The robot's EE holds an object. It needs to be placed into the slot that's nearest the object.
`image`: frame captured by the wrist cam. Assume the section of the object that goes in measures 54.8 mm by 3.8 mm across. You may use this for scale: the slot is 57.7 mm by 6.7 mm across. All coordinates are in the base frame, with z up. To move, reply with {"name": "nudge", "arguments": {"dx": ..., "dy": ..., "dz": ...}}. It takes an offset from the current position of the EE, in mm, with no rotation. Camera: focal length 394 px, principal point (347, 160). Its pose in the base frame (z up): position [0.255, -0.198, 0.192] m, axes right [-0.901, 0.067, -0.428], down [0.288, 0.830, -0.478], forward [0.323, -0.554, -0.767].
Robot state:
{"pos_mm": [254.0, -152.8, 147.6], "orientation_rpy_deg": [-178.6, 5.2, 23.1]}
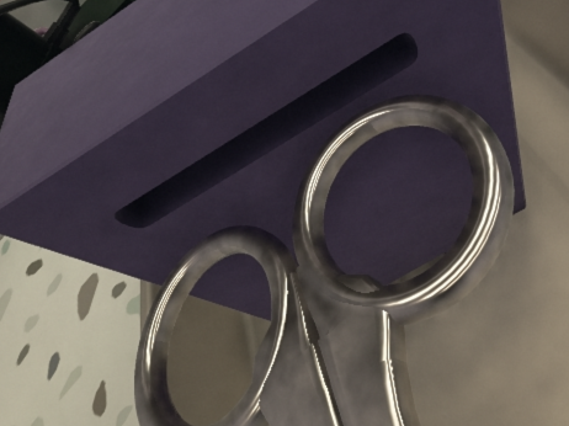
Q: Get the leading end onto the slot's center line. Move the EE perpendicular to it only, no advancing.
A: {"name": "nudge", "arguments": {"dx": -0.3, "dy": -0.1, "dz": -0.4}}
